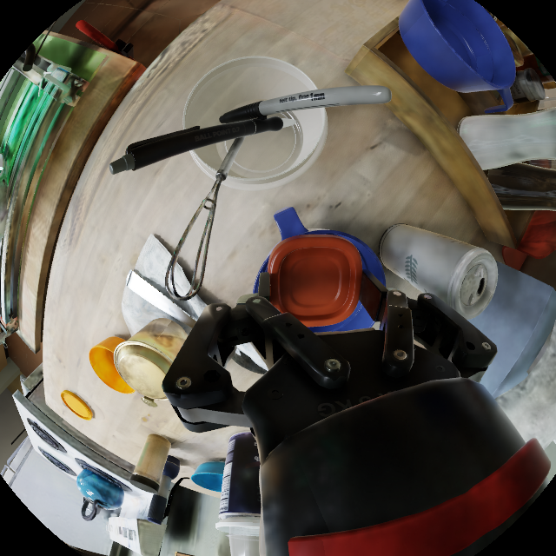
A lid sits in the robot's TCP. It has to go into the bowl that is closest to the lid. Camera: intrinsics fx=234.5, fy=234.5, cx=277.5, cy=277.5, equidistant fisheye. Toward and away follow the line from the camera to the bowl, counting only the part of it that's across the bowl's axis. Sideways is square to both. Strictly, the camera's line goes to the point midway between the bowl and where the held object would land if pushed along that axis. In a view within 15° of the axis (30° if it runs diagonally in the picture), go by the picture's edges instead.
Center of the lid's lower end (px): (314, 281)
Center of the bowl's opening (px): (323, 300)
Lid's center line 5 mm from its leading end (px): (316, 283)
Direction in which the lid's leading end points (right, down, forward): [-0.04, -0.33, 0.94]
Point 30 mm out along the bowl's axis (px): (332, 320)
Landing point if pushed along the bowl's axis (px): (314, 280)
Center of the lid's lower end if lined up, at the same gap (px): (323, 301)
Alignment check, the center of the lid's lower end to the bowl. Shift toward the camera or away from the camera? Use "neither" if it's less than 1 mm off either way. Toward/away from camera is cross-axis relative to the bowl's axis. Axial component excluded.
Away
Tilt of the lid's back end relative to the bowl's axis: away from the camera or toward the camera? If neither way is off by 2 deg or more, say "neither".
neither
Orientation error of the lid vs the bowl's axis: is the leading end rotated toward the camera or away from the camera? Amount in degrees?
0 deg
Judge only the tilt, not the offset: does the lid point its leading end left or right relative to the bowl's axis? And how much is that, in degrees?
Left, 1 deg
